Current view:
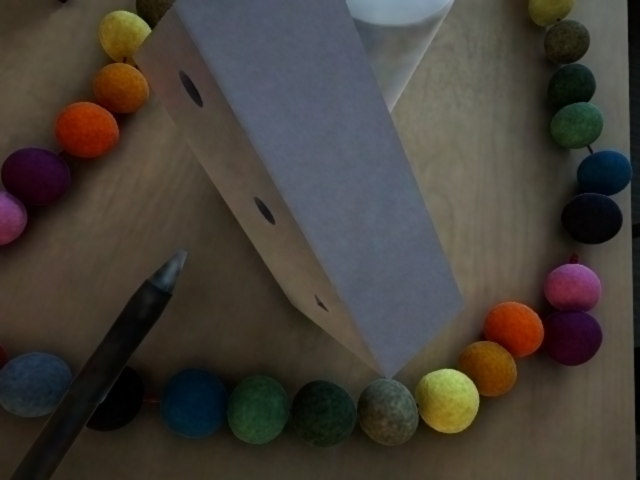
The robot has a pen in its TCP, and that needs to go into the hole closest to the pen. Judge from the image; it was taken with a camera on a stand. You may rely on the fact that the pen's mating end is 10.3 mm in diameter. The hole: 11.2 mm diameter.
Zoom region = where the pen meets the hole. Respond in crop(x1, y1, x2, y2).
crop(0, 90, 330, 420)
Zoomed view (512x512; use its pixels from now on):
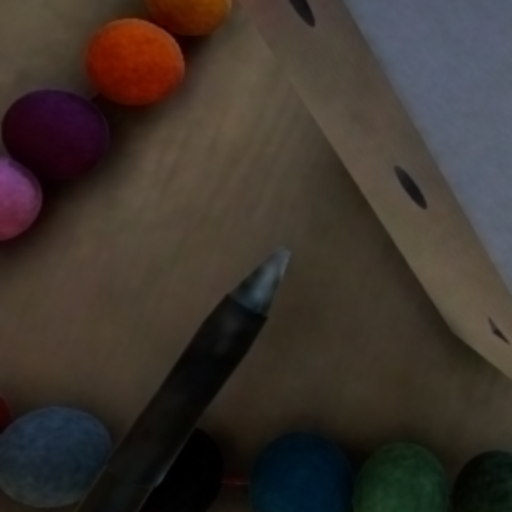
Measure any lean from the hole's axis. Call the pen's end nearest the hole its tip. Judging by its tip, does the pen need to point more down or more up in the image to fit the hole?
down
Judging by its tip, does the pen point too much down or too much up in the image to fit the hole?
up
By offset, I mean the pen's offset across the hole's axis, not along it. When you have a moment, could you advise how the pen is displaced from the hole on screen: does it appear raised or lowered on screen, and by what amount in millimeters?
Raised, 4 mm
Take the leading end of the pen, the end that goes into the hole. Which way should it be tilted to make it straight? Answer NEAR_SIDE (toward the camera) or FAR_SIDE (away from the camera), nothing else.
FAR_SIDE
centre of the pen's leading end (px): [286, 249]
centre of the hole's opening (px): [410, 187]
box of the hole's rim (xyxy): [394, 165, 427, 209]
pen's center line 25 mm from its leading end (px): [212, 358]
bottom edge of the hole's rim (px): [426, 209]
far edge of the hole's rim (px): [405, 190]
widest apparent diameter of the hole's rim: 54 px
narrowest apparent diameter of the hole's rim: 12 px
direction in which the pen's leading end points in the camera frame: [0.53, -0.84, 0.13]
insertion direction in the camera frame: [0.76, -0.58, 0.29]
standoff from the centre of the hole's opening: 28 mm
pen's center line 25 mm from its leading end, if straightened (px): [172, 328]
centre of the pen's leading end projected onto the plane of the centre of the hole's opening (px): [397, 171]
